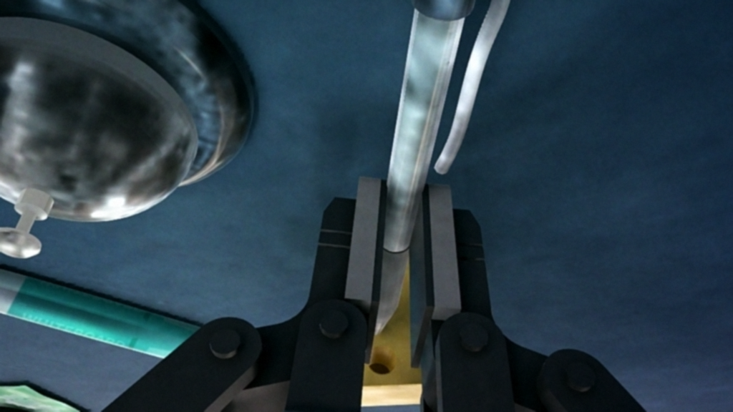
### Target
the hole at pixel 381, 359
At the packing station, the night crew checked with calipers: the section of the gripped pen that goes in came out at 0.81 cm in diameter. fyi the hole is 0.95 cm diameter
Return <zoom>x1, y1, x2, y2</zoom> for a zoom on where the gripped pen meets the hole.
<zoom>320, 262, 470, 412</zoom>
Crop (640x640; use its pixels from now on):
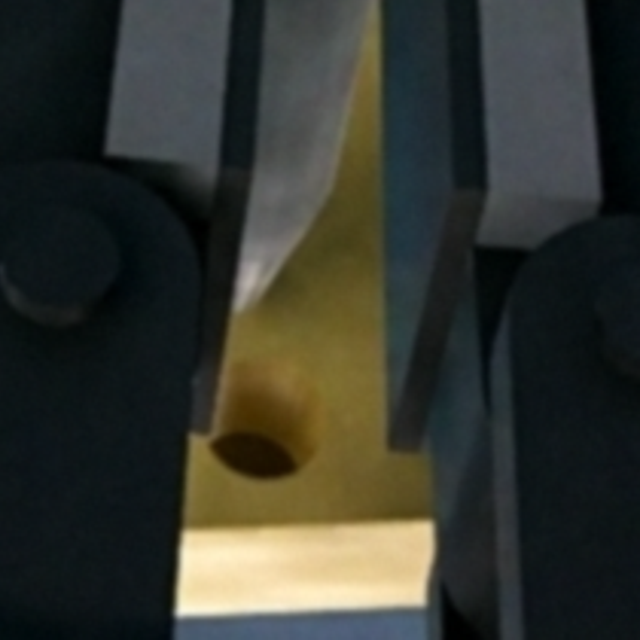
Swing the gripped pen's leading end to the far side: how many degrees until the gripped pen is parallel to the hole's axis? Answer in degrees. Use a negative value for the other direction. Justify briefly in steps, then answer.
Leading end at [239, 294]
30 mm back along its center line: [277, 103]
If it were straight, that would be at [278, 116]
The difference has a component of 12.2 px to the far side
At about 13.32 px/mm, that's 12.2 / 13.32 = 0.9 mm
Its tail end leans asin(0.9 / 30) = 2° that way, so its leading end points to the near side
Answer: 2
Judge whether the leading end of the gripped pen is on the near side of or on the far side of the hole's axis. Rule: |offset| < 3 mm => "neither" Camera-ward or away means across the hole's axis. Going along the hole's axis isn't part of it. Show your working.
Leading end at [239, 294], hole at [263, 418]
Gap along the axis ≈ 2.5 mm
Pushed straight in, it lands at [236, 307]
Its miss has a component of 100.3 px to the far side
Scale that way ≈ 12.43 px/mm
Offset = 100.3 / 12.43 = 8.1 mm
Answer: Far side
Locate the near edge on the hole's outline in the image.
[249, 478]
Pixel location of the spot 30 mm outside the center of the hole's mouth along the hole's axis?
[306, 254]
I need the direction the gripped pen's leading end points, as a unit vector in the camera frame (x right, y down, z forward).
[-0.07, 0.59, 0.80]
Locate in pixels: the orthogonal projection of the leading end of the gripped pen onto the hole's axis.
[266, 406]
